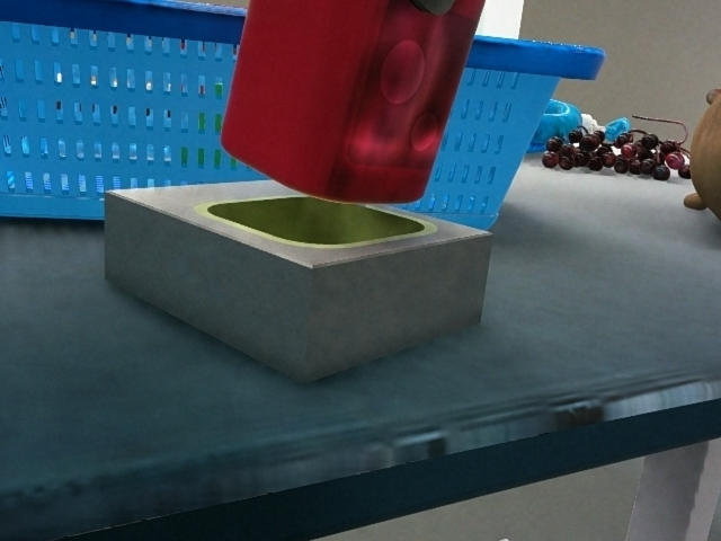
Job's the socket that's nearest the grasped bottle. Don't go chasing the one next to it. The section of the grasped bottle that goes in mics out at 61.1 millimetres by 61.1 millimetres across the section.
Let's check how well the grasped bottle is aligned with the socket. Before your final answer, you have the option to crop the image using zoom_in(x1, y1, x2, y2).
zoom_in(50, 0, 500, 450)
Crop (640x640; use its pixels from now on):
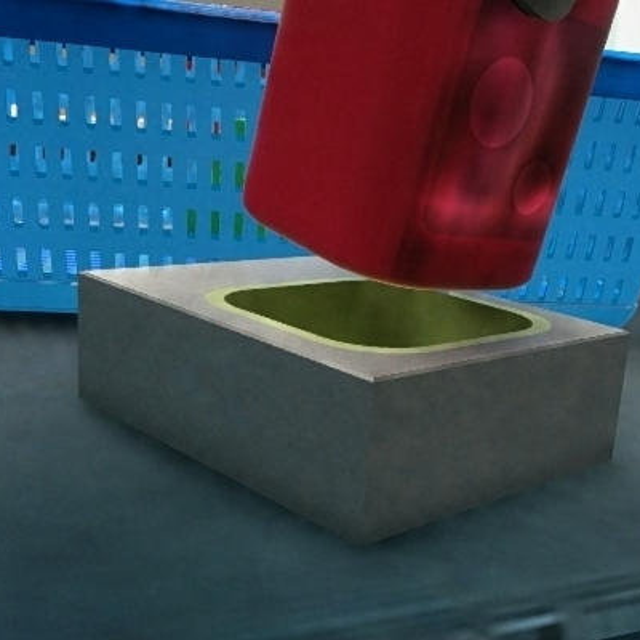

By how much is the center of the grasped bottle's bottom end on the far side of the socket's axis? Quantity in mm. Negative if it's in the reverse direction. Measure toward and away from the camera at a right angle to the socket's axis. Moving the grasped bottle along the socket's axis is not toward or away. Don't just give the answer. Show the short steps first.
Leading end at (385, 252), socket at (379, 309)
Gap along the axis ≈ 13.3 mm
Pushed straight in, it lands at (381, 305)
Its miss has a component of 4.2 px further from the camera
Scale that way ≈ 0.84 px/mm
Offset = 4.2 / 0.84 = 5.0 mm
=> 5.0

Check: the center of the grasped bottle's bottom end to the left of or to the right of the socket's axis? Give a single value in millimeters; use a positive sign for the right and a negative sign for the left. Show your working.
Leading end at (385, 252), socket at (379, 309)
Gap along the axis ≈ 13.3 mm
Pushed straight in, it lands at (381, 305)
Its miss has a component of 1.1 px to the right
Scale that way ≈ 4.04 px/mm
Offset = 1.1 / 4.04 = 0.3 mm
=> 0.3

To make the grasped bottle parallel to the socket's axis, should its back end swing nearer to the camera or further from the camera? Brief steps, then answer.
If it were straight, the grasped bottle would be seen about 81° from end-on
It's seen about 78° from end-on
Its back end leans 81 - 78 = 3° nearer to the camera, so its leading end points further from the camera
=> Further

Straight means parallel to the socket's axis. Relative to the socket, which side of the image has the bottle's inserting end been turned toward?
Left
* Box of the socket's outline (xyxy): [197, 277, 559, 355]
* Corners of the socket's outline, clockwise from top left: (197, 293), (384, 277), (559, 324), (373, 355)
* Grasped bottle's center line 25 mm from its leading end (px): (411, 152)
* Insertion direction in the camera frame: [-0.09, 0.96, 0.28]
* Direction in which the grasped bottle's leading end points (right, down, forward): [-0.27, 0.91, 0.32]
